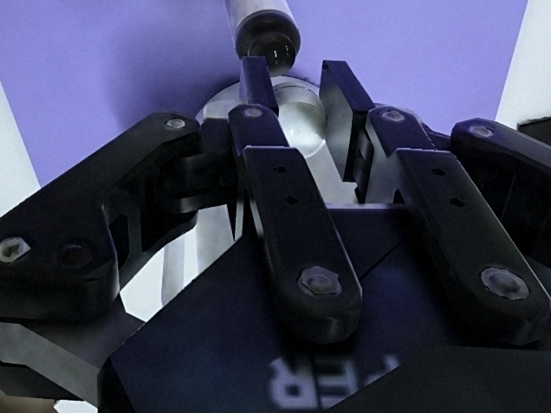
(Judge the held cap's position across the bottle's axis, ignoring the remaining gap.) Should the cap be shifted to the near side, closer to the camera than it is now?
Yes
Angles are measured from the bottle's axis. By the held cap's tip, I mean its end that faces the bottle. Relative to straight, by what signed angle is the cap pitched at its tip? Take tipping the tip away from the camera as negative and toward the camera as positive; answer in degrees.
-10°
